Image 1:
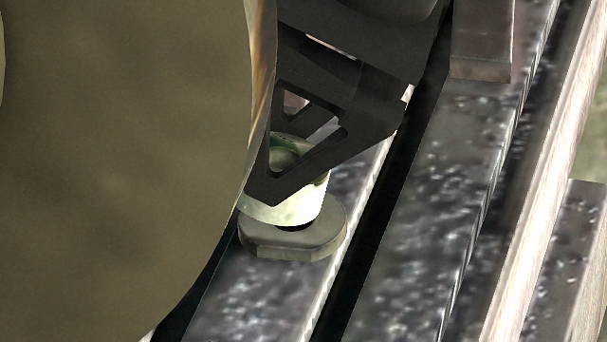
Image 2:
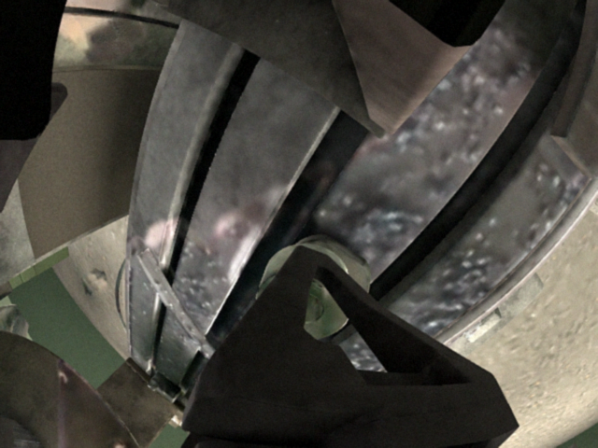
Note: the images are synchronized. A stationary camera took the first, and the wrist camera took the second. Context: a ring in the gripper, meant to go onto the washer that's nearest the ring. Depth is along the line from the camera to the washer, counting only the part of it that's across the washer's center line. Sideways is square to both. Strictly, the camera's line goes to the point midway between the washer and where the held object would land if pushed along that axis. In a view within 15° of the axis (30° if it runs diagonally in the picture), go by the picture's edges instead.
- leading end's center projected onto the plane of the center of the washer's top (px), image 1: (274, 214)
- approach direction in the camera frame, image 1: [0.03, 0.79, 0.61]
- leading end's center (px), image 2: (306, 280)
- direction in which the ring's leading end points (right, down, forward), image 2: [0.09, -0.40, 0.91]
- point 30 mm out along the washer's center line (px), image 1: (289, 161)
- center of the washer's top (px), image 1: (292, 217)

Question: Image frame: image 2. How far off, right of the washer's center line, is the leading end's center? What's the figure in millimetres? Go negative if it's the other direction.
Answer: -8

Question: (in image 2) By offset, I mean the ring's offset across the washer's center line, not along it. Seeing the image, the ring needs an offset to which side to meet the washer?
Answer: The right
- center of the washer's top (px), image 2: (324, 281)
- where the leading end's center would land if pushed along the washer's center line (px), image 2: (311, 271)
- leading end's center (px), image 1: (273, 198)
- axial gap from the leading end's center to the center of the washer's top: 8 mm

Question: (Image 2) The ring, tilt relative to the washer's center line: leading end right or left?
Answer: left

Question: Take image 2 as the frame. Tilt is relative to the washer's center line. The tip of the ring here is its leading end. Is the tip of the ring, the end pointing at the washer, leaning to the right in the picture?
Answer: No
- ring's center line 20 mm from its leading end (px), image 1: (283, 159)

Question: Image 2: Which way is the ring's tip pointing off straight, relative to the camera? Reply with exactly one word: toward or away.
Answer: away

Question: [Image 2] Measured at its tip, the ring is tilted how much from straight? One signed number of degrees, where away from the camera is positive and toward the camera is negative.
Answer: +6°
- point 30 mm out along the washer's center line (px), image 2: (304, 320)
